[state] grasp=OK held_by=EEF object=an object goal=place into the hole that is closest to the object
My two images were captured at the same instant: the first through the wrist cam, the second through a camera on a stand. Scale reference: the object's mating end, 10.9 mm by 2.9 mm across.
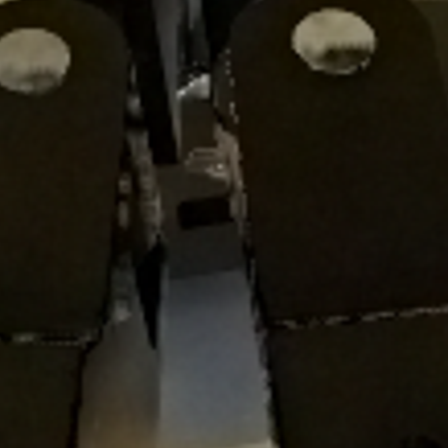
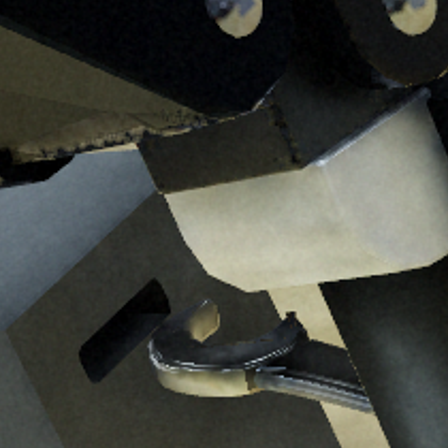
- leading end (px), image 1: (230, 174)
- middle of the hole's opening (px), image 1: (236, 206)
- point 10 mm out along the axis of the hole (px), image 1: (222, 142)
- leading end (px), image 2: (167, 331)
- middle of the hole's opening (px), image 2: (125, 331)
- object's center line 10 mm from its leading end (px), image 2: (259, 356)
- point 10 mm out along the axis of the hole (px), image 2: (211, 328)
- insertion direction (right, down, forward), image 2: [-0.72, -0.01, 0.70]
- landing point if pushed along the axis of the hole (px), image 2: (124, 332)
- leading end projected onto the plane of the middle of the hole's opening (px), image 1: (237, 205)
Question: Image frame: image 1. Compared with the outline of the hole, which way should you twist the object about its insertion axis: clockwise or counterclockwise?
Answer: Twist it counterclockwise.
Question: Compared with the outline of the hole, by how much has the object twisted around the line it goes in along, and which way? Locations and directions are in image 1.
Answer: Clockwise, 2°.
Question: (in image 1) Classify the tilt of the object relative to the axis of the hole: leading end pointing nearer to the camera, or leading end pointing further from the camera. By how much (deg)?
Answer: 13° nearer
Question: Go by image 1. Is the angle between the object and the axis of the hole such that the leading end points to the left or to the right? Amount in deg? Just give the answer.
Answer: 5° left
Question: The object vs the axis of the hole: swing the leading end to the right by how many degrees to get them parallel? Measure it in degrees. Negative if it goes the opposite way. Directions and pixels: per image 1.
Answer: 5
